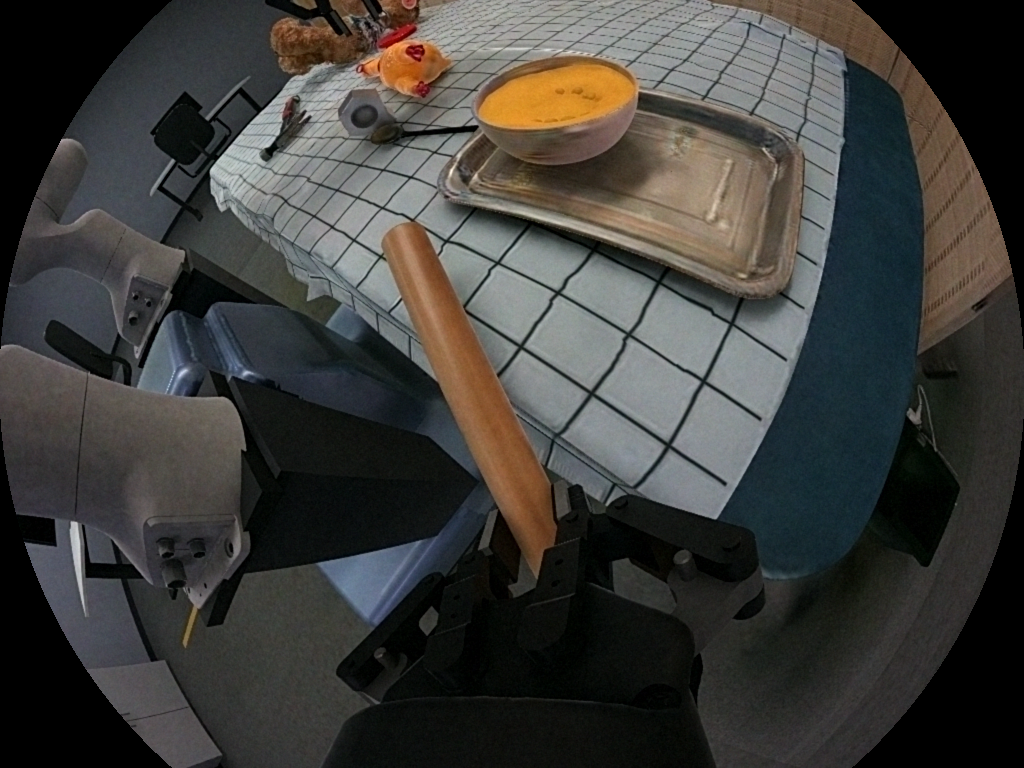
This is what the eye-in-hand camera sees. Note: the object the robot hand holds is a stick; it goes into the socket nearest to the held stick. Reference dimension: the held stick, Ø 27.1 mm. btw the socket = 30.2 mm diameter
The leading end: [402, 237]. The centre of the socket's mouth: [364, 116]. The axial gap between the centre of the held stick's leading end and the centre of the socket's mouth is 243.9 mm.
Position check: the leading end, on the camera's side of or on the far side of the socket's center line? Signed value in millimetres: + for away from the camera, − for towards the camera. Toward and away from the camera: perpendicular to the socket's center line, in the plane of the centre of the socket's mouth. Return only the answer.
-10

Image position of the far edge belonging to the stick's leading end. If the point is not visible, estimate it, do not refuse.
[406, 249]

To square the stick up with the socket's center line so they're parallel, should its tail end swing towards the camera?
Yes

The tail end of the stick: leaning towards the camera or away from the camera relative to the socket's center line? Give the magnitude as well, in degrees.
Away, 11.5°

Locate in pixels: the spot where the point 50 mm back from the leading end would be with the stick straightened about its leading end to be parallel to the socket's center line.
[424, 298]

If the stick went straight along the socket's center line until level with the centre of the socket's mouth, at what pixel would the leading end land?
[362, 108]

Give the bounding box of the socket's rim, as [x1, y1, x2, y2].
[350, 104, 377, 128]

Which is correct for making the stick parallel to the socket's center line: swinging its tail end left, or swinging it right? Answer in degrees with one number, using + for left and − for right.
3.8

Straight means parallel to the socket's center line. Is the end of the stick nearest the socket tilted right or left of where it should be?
left
